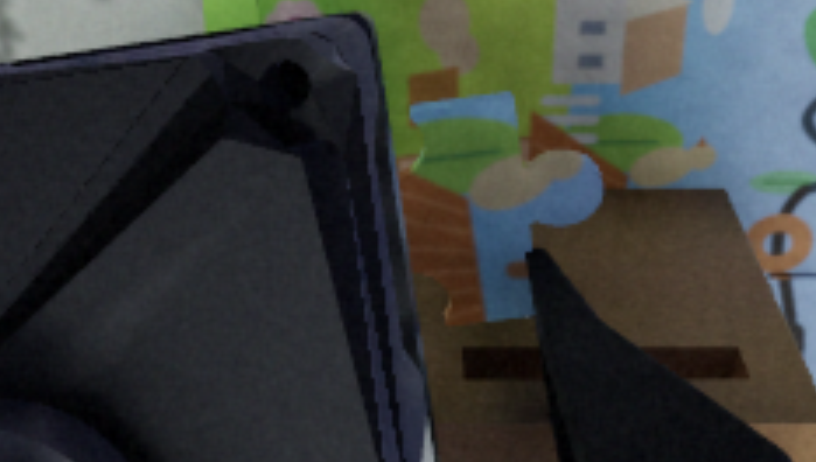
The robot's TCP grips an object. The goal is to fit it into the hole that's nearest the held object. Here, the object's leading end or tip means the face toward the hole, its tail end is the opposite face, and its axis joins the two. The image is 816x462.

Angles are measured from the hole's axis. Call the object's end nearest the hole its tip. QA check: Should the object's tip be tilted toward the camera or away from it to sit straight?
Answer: The tip should be tilted 3° toward the camera.

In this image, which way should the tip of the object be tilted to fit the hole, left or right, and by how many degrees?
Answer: Left, 8 degrees

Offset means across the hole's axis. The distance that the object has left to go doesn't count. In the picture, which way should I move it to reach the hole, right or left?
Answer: right
